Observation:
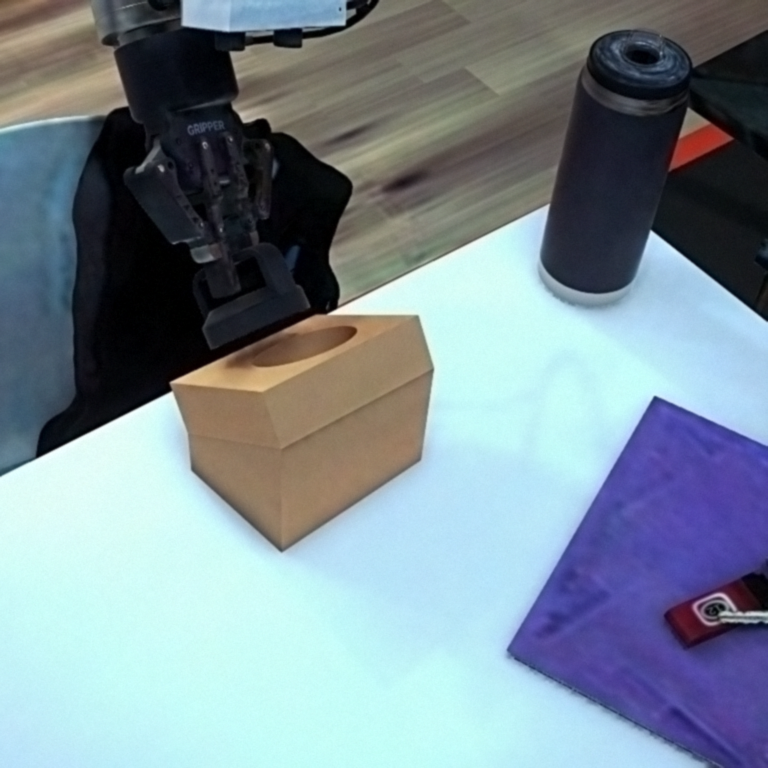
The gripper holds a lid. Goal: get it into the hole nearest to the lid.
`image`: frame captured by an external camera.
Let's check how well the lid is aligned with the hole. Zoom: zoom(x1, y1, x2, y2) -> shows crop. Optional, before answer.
zoom(40, 120, 380, 460)
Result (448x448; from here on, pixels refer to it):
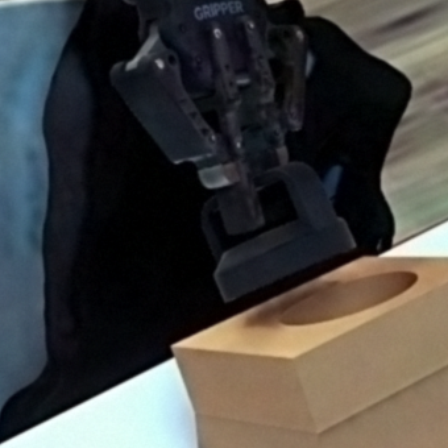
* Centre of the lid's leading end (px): (291,274)
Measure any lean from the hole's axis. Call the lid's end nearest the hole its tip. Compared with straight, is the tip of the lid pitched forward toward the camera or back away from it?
The tip is pitched forward toward the camera.
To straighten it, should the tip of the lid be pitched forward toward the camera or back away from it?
The tip should be pitched back away from the camera.
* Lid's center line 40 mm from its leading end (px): (260,204)
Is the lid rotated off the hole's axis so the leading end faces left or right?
Right
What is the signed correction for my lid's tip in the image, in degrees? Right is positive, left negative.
-5°
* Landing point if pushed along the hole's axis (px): (301,306)
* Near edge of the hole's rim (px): (354,313)
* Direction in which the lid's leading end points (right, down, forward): [0.39, 0.92, 0.08]
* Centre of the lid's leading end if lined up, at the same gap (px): (337,265)
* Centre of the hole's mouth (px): (348,297)
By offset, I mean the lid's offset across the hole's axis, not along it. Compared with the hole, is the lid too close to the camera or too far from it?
Too far
